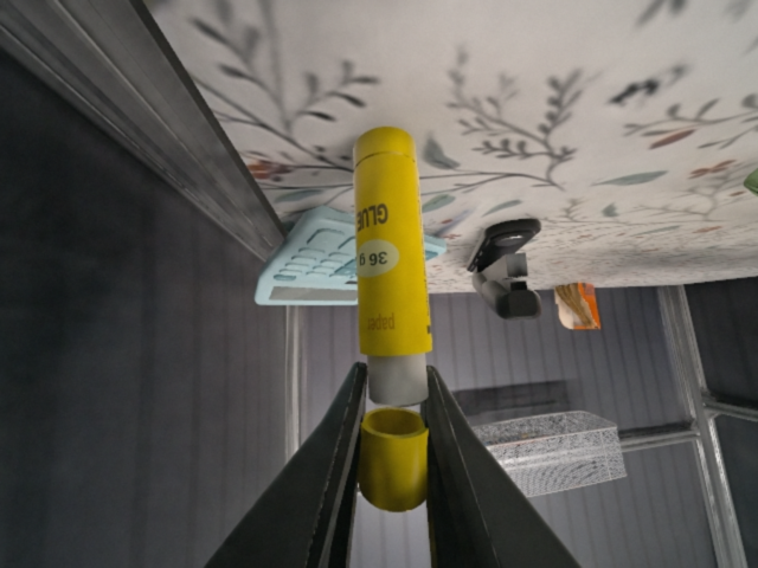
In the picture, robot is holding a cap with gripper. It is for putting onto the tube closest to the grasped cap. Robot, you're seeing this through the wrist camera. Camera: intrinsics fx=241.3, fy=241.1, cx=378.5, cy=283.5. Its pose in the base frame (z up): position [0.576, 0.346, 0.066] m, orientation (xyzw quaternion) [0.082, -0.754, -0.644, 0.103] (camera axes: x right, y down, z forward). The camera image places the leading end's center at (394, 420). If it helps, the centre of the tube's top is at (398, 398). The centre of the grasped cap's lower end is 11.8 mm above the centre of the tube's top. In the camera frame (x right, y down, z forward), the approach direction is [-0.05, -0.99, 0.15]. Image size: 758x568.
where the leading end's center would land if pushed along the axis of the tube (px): (392, 387)
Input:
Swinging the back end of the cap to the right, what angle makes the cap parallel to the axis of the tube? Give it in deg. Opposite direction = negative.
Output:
4
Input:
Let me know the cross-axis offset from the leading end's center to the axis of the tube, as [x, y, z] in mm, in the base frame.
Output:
[2.1, -12.5, 0.0]
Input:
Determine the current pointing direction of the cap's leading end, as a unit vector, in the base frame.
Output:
[-0.06, -0.05, -1.00]
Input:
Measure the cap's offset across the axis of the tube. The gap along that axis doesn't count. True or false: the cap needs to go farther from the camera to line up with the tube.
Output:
False
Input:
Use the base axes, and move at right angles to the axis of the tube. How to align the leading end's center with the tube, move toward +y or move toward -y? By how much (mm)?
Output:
-y, 12.5 mm
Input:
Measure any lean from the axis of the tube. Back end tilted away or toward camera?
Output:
away
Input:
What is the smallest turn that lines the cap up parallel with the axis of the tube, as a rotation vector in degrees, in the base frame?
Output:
[3, -3, 0]
